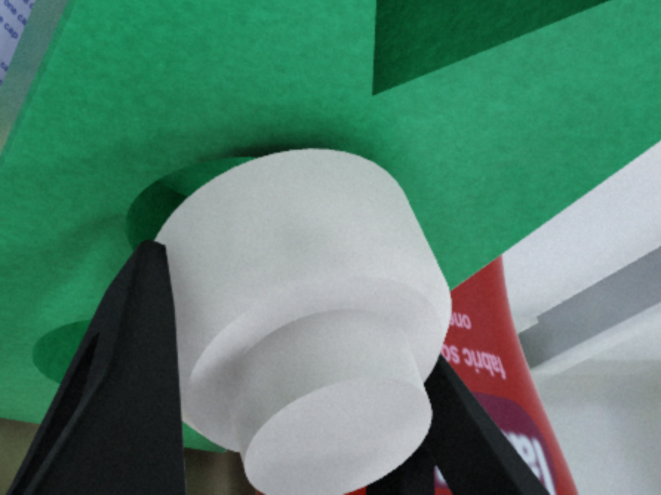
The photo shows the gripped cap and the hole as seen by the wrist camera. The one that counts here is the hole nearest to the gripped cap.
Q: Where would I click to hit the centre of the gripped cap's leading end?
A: (280, 259)
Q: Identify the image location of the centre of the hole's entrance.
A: (247, 231)
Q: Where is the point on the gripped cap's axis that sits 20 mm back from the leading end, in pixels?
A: (312, 360)
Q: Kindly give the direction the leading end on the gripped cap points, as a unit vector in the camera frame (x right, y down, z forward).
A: [-0.21, -0.56, 0.81]
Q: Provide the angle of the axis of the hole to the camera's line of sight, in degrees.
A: 59 degrees
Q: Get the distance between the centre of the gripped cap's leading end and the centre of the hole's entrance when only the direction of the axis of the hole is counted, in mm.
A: 13.6 mm
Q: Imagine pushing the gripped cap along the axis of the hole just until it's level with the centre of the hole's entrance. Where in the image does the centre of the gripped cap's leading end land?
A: (279, 190)
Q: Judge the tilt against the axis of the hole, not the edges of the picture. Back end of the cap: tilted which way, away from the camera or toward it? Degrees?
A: Toward the camera, 14°
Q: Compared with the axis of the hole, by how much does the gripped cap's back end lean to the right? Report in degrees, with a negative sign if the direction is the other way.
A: 12
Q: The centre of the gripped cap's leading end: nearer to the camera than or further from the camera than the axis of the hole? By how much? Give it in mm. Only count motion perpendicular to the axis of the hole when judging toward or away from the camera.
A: Nearer, 14.0 mm
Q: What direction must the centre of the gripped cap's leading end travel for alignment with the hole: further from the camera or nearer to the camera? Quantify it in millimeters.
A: Further, 14.0 mm
